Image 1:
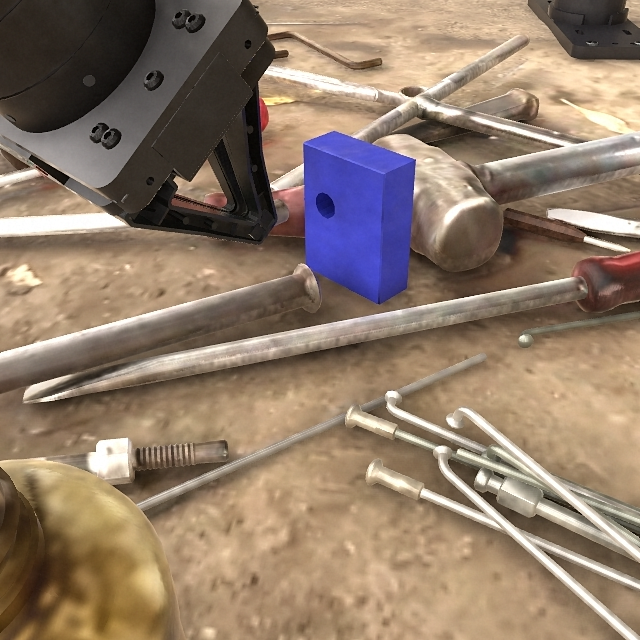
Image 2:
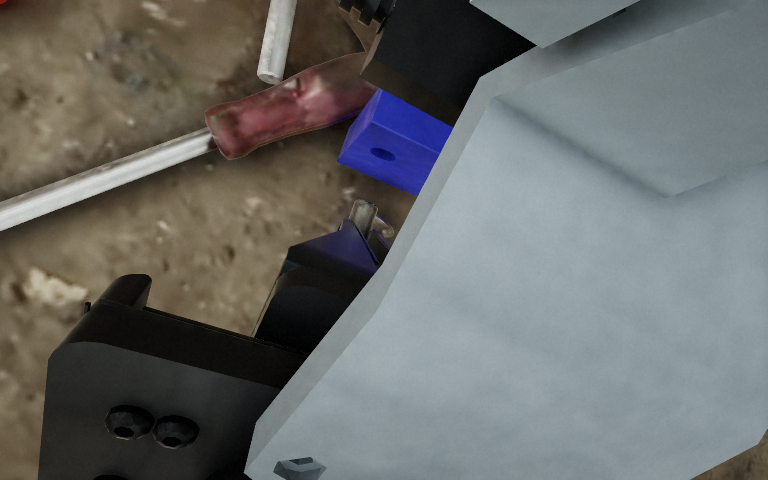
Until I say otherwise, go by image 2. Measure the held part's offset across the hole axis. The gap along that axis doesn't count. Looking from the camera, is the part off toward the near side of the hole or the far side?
Near side
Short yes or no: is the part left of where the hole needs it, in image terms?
No
